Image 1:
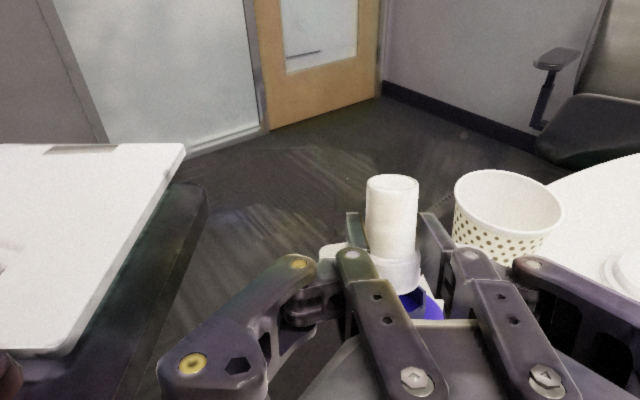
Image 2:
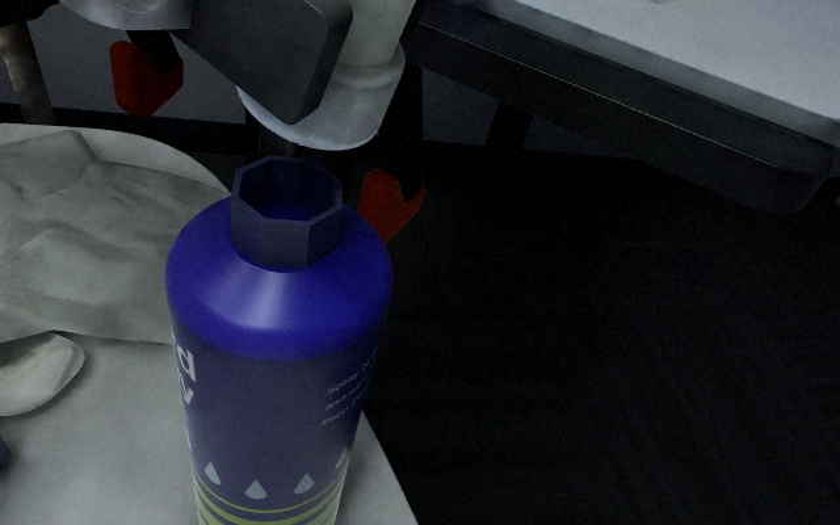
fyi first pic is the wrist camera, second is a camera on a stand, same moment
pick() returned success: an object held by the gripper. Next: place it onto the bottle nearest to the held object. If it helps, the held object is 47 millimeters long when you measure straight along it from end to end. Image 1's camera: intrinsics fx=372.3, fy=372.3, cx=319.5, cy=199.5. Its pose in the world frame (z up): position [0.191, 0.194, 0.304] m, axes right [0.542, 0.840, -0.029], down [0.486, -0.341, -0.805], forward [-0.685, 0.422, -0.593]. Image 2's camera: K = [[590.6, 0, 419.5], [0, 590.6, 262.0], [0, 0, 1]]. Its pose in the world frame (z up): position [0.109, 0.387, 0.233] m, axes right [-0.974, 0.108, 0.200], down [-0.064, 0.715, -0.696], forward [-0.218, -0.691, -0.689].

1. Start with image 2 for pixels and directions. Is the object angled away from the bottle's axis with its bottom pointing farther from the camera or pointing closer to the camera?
farther
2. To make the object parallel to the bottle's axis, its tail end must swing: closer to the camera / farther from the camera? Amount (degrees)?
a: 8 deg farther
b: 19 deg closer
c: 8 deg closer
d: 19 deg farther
a
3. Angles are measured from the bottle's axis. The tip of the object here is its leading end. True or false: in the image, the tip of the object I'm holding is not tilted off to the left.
False
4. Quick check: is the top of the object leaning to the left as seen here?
No.
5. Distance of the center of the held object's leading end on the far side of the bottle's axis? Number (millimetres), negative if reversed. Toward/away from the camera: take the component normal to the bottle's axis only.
9
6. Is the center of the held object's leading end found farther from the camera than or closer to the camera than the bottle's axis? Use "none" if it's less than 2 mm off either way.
farther
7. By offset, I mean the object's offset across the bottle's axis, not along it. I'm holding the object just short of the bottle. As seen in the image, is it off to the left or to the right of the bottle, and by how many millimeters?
To the right, 3 mm
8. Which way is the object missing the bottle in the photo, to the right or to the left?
It's missing it to the right.
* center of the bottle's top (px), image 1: (403, 295)
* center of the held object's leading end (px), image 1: (387, 277)
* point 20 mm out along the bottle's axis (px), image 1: (408, 266)
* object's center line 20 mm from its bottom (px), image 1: (389, 239)
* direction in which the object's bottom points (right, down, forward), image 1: [0.02, 0.92, 0.38]
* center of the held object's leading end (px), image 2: (311, 98)
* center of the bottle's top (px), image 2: (288, 188)
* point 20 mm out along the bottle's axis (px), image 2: (293, 101)
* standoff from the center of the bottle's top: 16 mm
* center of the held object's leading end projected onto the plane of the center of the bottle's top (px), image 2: (305, 163)
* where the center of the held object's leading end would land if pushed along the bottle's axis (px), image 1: (385, 299)
